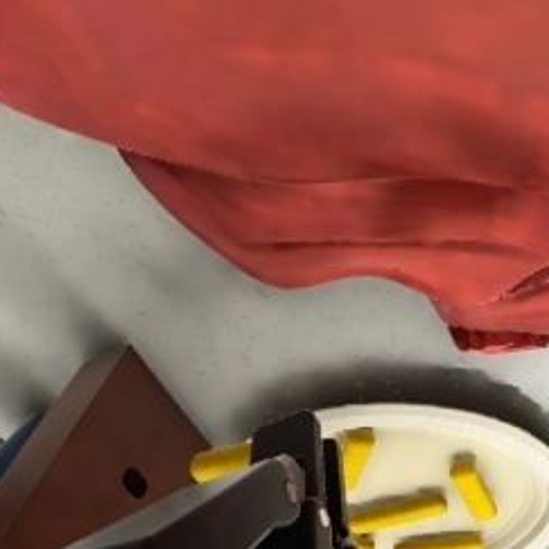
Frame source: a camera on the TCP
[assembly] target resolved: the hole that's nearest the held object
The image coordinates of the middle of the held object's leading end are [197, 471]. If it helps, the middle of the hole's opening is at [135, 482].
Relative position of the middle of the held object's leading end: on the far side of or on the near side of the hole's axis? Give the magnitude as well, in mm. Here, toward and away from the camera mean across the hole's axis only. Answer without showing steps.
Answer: 4.5 mm to the near side
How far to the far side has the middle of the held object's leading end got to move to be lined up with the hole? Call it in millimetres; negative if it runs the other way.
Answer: 4.5
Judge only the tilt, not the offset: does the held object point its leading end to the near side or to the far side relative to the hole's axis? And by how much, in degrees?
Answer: 2 deg to the near side
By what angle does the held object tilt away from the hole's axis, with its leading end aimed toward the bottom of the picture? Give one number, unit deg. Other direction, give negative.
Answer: 1
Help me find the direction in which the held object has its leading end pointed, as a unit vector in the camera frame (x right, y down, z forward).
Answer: [-0.87, 0.31, 0.37]
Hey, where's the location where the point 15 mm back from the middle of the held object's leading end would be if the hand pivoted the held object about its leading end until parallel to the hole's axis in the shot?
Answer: [231, 465]
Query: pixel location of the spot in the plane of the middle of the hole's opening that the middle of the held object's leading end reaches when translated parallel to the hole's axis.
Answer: [126, 483]
